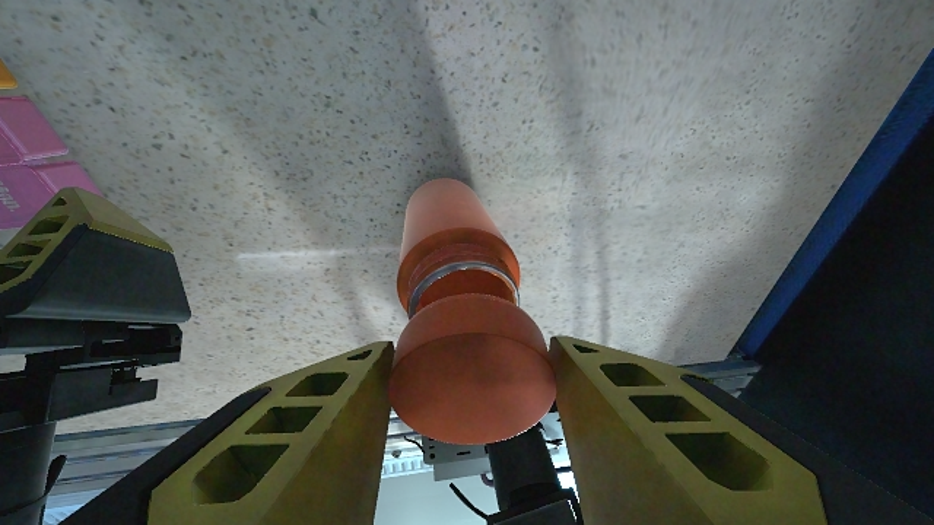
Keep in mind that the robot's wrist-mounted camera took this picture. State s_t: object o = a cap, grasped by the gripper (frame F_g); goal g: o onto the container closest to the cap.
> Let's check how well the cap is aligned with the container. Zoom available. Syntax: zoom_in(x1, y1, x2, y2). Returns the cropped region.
zoom_in(340, 180, 580, 420)
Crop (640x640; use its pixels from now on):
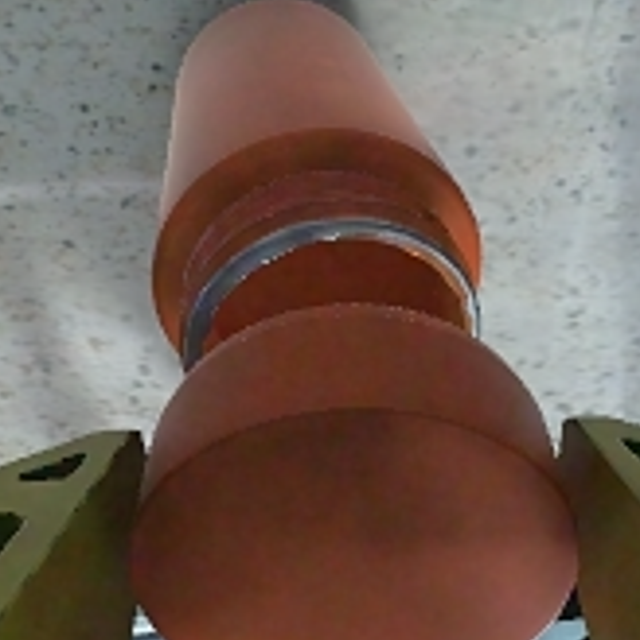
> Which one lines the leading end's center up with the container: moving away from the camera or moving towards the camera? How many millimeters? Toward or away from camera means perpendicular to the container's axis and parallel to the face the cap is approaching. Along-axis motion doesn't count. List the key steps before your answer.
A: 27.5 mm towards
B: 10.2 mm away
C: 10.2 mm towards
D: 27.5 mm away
Leading end at (350, 457), container at (337, 353)
Gap along the axis ≈ 9.2 mm
Pushed straight on, it lands at (340, 409)
Its miss has a component of 54.8 px away from the camera
Scale that way ≈ 5.38 px/mm
Offset = 54.8 / 5.38 = 10.2 mm
=> C
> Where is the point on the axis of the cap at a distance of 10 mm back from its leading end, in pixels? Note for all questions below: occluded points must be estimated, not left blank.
(352, 519)
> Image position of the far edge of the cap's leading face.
(375, 577)
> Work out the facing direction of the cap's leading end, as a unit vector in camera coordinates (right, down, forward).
[-0.02, -0.47, 0.88]
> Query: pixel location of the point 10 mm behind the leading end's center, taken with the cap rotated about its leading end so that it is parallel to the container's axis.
(362, 519)
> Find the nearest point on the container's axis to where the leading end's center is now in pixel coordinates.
(348, 399)
